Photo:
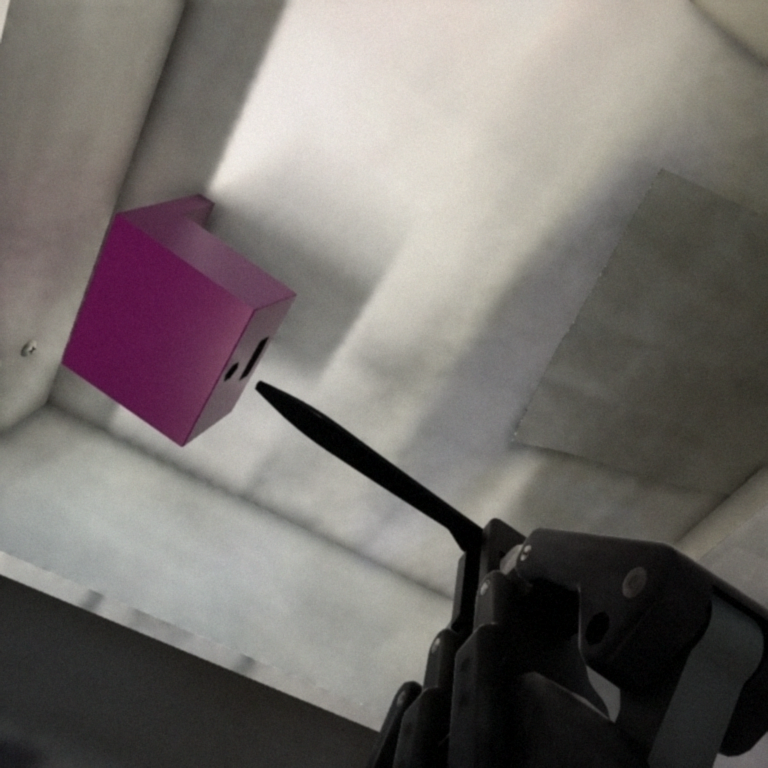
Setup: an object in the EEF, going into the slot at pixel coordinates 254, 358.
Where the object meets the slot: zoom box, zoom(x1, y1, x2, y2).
zoom(150, 280, 360, 490)
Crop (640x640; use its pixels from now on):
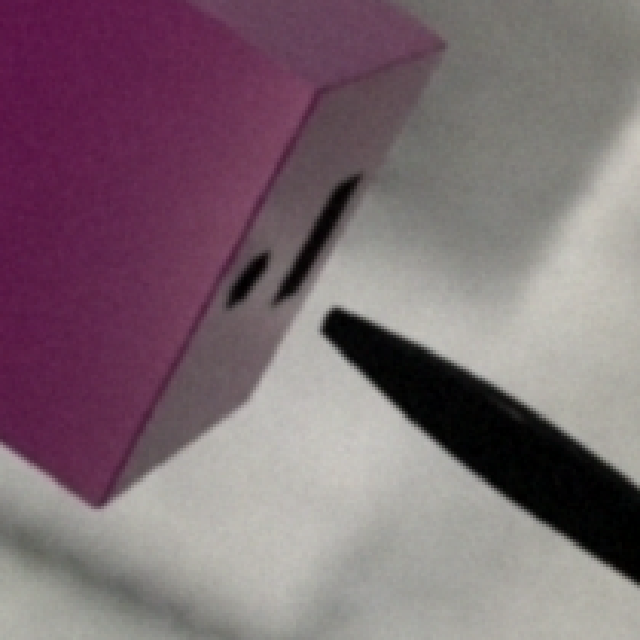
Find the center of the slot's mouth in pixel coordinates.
(317, 239)
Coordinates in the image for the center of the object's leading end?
(326, 318)
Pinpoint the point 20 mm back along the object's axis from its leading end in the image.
(460, 410)
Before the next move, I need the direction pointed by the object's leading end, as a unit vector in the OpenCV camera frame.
[-0.83, -0.56, 0.05]
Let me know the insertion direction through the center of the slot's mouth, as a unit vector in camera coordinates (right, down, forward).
[-0.82, -0.57, 0.00]
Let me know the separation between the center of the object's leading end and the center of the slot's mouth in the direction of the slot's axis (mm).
7
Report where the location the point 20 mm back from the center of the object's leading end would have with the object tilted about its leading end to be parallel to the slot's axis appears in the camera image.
(461, 411)
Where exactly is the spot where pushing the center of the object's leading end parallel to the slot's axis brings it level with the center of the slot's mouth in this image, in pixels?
(280, 286)
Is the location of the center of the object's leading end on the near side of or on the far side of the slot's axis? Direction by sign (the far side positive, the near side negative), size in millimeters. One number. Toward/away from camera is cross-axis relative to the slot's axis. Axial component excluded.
-1
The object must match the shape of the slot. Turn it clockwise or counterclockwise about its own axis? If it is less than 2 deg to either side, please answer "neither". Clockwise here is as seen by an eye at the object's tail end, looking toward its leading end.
Clockwise
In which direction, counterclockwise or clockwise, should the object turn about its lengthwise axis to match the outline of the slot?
Clockwise
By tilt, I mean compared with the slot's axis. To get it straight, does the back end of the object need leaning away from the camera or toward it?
Away from the camera
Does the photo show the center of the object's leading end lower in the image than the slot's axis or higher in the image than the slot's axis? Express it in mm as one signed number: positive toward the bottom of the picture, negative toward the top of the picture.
7
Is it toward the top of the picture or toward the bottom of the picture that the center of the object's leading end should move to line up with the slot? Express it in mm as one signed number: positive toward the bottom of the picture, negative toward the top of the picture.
-7
